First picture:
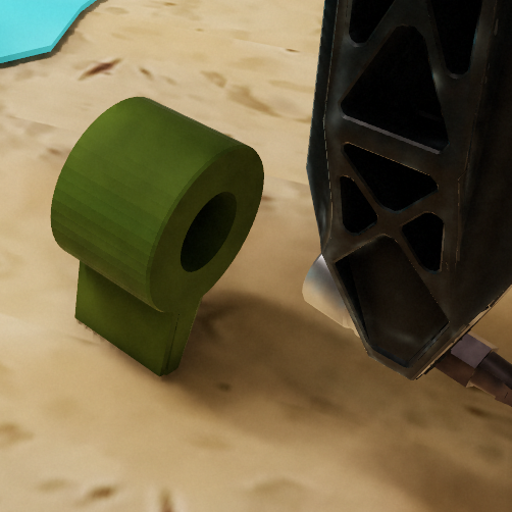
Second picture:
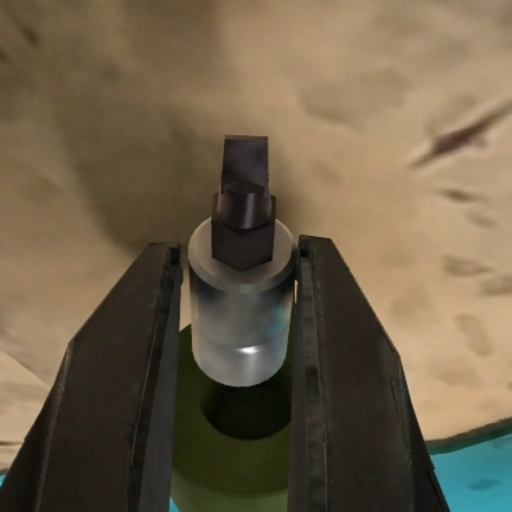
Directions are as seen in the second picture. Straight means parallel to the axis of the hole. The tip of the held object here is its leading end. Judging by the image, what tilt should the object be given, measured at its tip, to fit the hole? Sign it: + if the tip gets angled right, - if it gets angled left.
5°

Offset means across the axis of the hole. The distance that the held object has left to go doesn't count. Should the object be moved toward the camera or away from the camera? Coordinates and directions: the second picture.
away from the camera

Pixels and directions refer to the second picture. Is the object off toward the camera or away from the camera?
toward the camera

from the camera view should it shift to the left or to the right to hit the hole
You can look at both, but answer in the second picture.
to the right

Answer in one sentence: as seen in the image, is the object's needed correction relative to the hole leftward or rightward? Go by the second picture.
Its needed correction is rightward.

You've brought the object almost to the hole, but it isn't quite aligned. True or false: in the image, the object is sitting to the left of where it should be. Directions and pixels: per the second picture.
True
